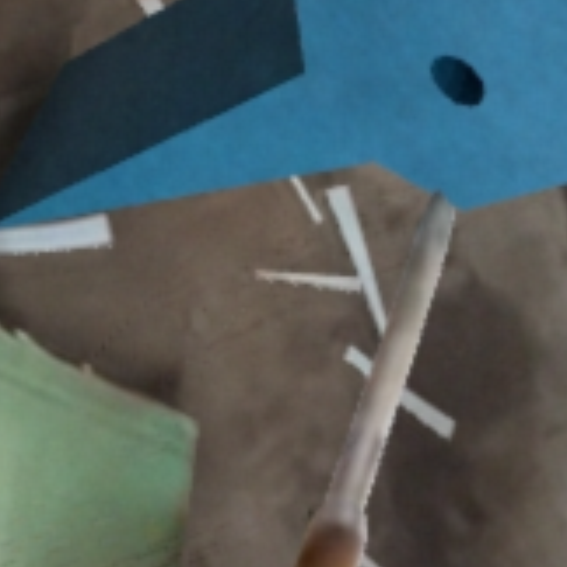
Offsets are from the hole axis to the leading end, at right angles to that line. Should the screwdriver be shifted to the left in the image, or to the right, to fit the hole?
It should be shifted to the left.

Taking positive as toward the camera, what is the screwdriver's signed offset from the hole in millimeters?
-3.5 mm

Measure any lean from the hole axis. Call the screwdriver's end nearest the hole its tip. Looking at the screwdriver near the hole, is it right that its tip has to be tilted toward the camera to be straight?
Yes
